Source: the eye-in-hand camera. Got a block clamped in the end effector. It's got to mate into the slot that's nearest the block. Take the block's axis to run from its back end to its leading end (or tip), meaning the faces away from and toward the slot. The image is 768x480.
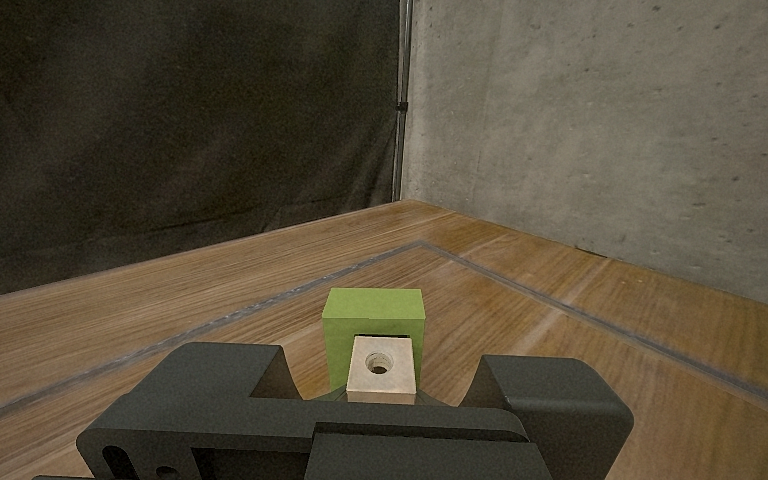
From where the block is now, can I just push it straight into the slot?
Not yet. Move the block 6 mm farther from the camera. Then push it straight in.

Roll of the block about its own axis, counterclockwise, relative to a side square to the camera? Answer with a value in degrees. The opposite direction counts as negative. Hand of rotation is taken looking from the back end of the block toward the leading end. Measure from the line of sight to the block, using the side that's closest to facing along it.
+0.1

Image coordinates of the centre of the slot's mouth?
[382, 374]

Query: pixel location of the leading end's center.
[381, 376]

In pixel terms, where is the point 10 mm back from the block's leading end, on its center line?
[381, 393]

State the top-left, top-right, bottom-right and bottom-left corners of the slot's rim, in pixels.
[353, 333], [410, 335], [406, 408], [358, 407]

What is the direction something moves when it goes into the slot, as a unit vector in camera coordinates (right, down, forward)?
[0.03, -0.41, 0.91]

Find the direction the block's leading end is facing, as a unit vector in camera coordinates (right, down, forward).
[0.02, -0.43, 0.90]

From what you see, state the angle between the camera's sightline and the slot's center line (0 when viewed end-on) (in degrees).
51.6

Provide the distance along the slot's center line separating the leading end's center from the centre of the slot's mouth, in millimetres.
6

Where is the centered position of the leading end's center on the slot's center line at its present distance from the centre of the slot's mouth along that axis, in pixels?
[381, 383]

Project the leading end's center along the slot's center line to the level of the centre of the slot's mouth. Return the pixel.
[382, 367]
